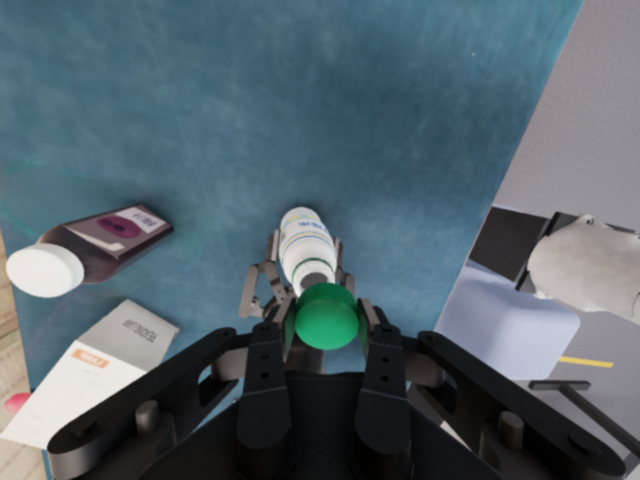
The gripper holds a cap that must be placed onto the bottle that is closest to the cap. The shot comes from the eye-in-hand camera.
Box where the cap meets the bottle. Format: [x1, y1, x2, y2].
[260, 220, 400, 360]
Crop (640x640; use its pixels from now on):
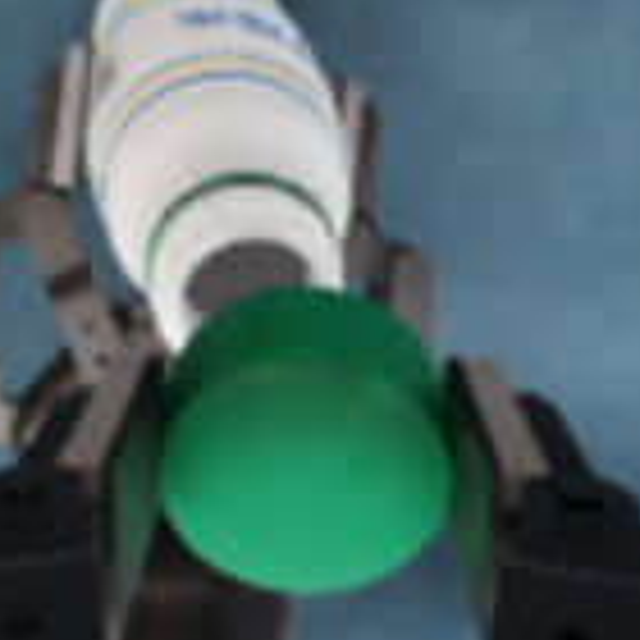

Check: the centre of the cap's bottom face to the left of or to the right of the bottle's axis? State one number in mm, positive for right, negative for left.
+4.2

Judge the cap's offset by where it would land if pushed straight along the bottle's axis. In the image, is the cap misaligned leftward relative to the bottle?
No

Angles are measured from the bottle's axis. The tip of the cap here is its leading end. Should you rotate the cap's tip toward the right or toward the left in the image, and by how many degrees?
Toward the left, 10°

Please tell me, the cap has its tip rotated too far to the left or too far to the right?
Too far to the right.

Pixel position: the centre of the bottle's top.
(251, 303)

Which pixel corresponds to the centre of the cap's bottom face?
(304, 404)

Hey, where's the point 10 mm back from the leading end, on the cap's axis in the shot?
(303, 449)

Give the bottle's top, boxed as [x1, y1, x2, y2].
[157, 218, 343, 384]

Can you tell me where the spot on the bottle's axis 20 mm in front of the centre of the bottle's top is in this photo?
(266, 366)

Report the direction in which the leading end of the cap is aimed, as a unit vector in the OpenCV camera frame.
[0.03, -0.35, 0.94]

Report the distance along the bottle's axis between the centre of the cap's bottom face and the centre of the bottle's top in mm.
33.7 mm

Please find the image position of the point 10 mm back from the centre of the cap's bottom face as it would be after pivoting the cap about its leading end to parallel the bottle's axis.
(315, 447)

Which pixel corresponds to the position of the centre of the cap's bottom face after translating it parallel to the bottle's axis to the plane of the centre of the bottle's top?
(273, 292)
